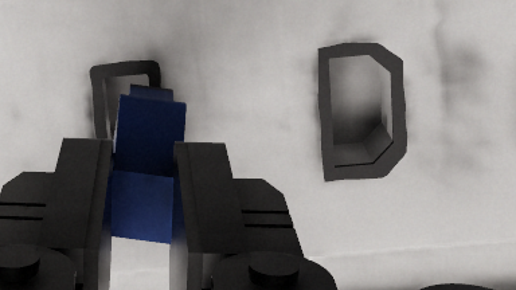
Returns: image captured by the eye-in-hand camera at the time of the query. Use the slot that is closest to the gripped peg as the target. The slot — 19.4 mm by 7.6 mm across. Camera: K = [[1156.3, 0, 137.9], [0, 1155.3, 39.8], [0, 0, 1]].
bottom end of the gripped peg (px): [143, 141]
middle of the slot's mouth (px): [130, 133]
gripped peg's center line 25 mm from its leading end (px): [142, 204]
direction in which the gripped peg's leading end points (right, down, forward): [0.01, -0.26, 0.97]
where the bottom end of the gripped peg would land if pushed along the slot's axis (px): [143, 133]
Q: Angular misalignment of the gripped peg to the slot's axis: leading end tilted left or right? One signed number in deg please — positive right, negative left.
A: 0
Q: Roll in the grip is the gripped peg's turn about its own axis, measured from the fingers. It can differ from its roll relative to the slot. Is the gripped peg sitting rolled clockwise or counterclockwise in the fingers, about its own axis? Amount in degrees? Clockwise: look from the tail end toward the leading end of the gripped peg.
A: clockwise, 6°
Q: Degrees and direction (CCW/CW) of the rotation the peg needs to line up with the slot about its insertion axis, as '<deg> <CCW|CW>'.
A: 13 CCW
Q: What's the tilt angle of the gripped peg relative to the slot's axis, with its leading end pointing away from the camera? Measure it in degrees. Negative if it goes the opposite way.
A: 1
